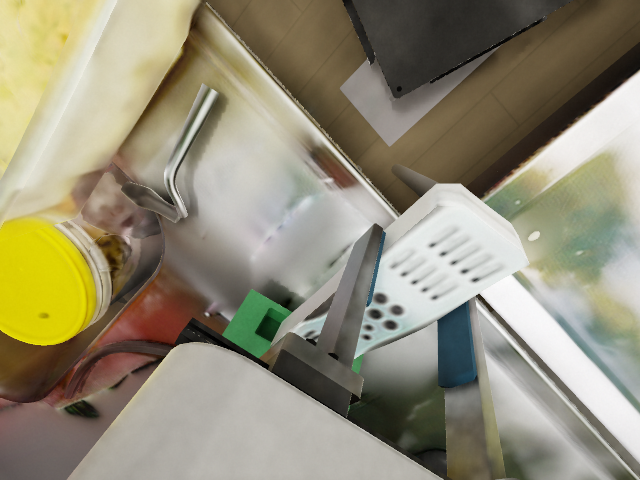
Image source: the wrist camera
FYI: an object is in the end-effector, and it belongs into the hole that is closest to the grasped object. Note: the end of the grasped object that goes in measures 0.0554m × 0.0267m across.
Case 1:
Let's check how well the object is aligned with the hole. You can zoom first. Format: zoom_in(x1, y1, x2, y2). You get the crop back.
zoom_in(200, 150, 500, 450)
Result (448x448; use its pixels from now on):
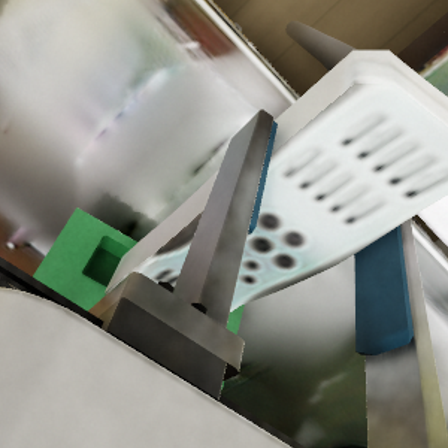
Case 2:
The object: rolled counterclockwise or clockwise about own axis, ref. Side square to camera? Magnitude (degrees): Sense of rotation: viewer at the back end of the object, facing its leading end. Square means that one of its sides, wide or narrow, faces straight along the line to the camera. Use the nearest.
31 degrees counterclockwise
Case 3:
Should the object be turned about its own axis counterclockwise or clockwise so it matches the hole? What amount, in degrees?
1 degree clockwise
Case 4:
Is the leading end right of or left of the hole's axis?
right
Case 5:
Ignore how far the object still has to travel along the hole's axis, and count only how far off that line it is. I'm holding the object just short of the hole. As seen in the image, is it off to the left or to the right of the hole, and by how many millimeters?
To the right, 9.9 mm
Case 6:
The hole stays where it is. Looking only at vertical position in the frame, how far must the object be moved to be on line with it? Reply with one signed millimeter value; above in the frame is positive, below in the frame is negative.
+14.0 mm
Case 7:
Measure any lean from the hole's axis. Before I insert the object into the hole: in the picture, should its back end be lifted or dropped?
Dropped
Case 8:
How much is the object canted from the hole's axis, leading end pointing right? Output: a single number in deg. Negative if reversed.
-10
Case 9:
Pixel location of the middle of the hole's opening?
(134, 276)
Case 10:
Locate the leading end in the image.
(153, 300)
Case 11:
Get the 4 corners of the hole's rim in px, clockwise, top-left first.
(103, 233), (184, 279), (168, 322), (81, 273)
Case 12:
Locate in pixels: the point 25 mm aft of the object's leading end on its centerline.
(178, 283)
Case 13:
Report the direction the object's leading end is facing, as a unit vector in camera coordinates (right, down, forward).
[-0.54, 0.58, 0.61]
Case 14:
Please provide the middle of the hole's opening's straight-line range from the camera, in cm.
27.6 cm
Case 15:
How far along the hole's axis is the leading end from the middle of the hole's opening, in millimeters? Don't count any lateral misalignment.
6.1 mm
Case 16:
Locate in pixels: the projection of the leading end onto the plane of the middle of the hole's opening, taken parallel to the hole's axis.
(150, 303)
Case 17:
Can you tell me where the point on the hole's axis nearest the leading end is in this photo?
(138, 273)
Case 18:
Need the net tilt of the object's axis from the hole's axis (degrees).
11
